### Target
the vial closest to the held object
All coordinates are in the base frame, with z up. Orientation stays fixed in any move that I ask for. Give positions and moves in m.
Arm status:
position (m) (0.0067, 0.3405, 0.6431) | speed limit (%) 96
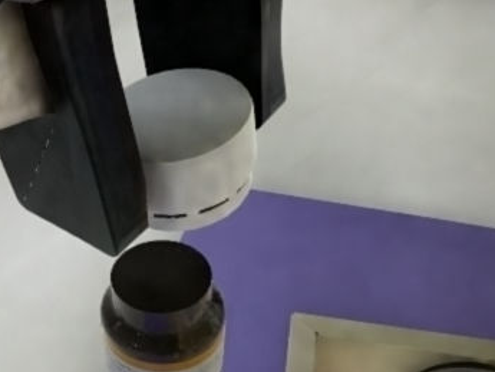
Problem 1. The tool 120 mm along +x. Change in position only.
(0.1200, 0.0000, 0.0000)
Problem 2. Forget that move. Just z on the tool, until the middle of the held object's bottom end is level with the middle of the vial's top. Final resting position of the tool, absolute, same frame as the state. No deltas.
(0.0067, 0.3405, 0.6213)
